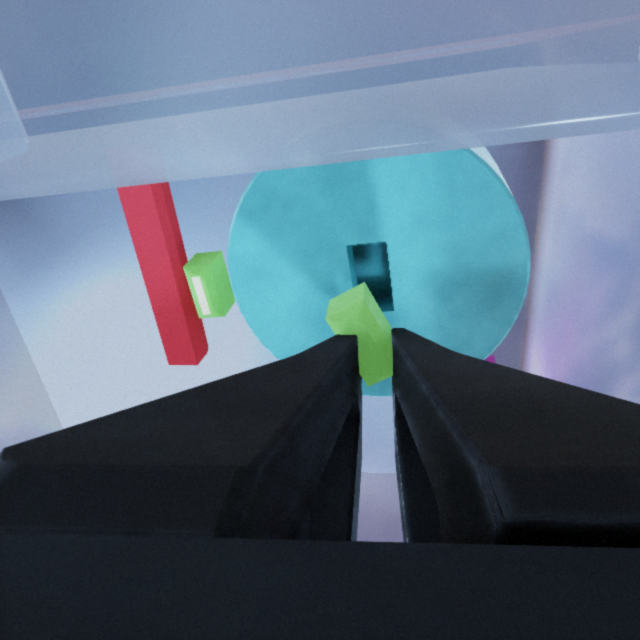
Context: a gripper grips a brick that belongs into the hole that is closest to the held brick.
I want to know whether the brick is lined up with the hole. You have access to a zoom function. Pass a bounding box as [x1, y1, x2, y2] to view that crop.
[230, 200, 430, 400]
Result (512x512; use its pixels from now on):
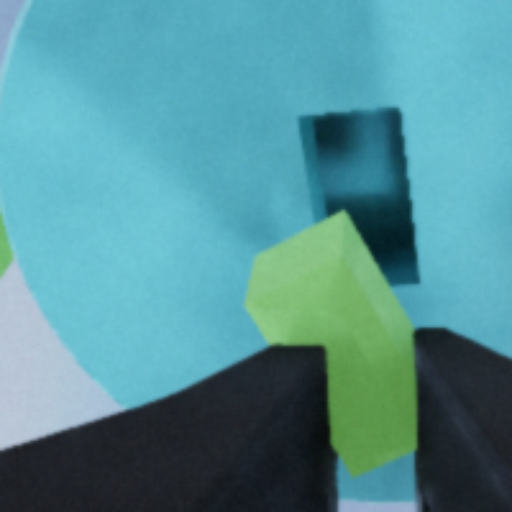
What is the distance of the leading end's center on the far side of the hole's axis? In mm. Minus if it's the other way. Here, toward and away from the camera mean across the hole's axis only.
3.6
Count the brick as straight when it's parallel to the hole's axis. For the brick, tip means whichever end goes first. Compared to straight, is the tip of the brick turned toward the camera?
No
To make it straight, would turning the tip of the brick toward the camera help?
Yes
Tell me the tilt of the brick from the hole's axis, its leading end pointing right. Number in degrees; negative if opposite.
-3
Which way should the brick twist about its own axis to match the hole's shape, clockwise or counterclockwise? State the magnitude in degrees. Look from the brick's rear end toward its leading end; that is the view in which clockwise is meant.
clockwise, 22 degrees
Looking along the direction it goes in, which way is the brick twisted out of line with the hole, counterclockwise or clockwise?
It's twisted 22° counterclockwise out of line.
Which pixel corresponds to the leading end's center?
[349, 316]
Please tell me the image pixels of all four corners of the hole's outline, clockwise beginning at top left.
[297, 116], [399, 106], [420, 284], [324, 290]
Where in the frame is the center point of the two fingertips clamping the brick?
[374, 402]
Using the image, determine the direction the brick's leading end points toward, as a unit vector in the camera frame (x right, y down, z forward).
[0.10, -0.40, 0.91]
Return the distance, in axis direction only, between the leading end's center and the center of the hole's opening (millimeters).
13.2 mm
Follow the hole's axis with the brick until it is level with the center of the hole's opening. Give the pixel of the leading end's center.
[364, 241]
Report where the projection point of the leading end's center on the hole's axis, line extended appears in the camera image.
[345, 275]
